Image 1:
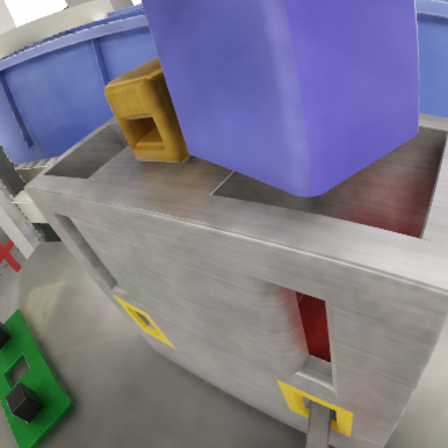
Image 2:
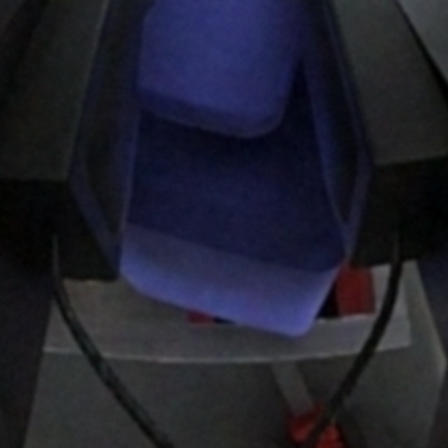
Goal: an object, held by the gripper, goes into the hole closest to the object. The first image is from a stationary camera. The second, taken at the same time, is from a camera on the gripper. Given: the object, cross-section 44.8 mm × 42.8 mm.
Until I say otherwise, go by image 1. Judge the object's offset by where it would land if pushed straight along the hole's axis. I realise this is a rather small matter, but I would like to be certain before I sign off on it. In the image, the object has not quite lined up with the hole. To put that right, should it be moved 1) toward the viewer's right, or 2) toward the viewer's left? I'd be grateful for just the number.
1
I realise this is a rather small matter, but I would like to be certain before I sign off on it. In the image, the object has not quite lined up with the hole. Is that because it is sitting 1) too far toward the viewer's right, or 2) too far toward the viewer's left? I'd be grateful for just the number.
2
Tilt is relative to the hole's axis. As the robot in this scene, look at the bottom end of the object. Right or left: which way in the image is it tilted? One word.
left
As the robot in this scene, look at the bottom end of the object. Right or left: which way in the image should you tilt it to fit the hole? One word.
right
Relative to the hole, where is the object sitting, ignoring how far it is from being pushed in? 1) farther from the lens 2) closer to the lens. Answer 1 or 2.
1
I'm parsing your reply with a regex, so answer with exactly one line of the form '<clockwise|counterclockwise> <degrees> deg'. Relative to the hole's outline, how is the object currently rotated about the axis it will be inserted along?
clockwise 17 deg
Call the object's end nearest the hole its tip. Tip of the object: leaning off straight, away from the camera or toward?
Toward
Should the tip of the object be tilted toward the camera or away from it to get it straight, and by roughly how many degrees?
Away from the camera, 5°
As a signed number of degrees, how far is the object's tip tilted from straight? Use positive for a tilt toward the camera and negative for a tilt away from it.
+5°
